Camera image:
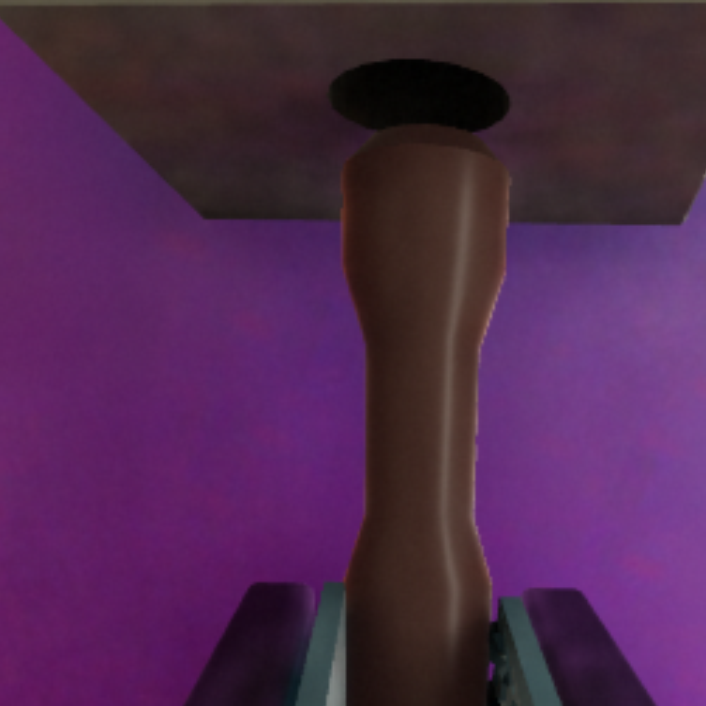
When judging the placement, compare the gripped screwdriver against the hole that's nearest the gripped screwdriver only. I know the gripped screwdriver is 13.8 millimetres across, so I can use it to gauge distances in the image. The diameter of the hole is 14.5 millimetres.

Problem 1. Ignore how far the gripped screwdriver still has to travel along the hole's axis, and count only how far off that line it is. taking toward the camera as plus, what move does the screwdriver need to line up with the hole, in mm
+1.8 mm
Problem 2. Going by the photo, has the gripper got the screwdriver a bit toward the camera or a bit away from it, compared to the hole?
A bit away from the camera, 1.8 mm.
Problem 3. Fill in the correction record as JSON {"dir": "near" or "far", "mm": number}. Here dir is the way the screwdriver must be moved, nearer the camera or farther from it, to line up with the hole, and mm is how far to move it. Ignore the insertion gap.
{"dir": "near", "mm": 1.8}
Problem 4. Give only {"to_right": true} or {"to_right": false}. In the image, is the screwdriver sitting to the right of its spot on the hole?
{"to_right": true}
